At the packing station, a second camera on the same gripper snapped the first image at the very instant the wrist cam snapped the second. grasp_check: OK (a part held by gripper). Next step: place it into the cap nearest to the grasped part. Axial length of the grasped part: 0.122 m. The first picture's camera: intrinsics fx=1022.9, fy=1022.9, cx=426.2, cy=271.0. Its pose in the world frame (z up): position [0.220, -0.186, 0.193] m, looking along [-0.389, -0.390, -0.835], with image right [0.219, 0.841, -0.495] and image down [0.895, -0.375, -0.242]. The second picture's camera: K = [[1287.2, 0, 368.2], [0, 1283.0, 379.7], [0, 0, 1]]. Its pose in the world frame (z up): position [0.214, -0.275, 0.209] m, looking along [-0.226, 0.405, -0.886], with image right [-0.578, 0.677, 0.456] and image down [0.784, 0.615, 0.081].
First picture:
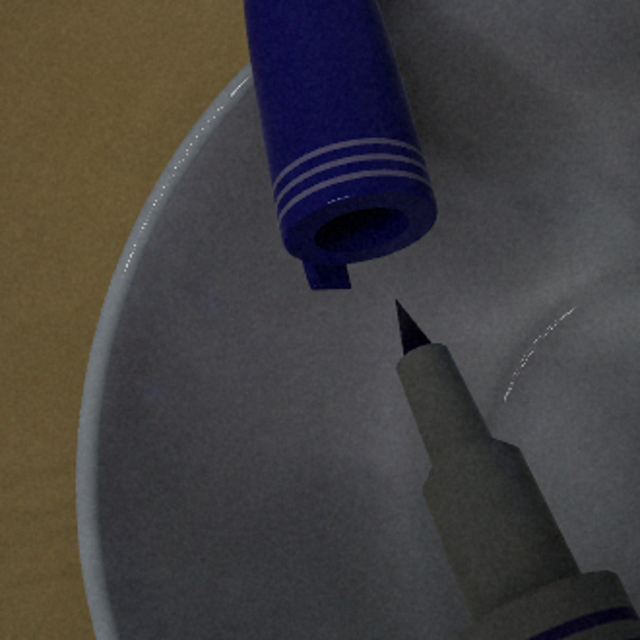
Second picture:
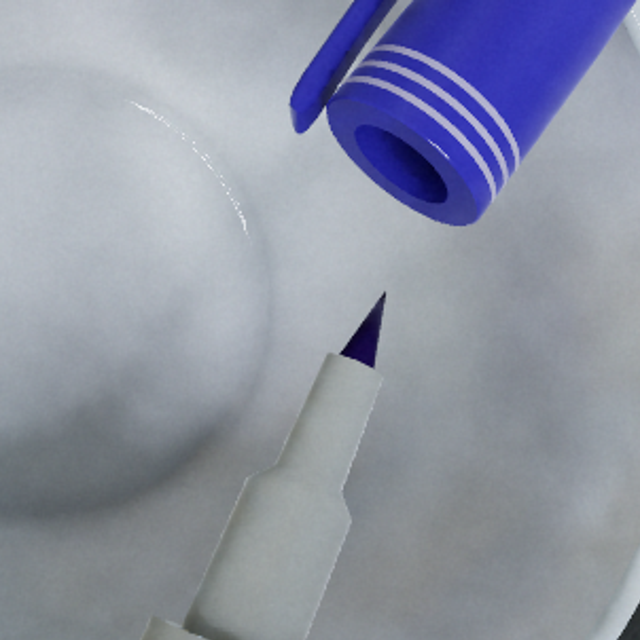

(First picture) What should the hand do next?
Tilt the part's back end 9° left and 11° to the far side, pivoting on its leading end. Move the part 6.4 mm to the far side. Then slide it straight in.
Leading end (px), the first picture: [394, 297]
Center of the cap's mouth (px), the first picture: [361, 230]
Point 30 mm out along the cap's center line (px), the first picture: [422, 488]
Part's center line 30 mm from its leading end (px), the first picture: [511, 561]
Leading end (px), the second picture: [387, 287]
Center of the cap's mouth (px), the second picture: [400, 164]
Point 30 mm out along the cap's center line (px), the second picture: [207, 412]
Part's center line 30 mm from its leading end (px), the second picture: [259, 595]
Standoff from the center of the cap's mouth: 11.3 mm
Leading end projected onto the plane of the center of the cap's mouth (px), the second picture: [457, 195]
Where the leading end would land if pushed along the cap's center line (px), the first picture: [372, 202]
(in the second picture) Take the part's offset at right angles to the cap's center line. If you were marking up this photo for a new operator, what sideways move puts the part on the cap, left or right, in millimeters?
Left, 6.0 mm
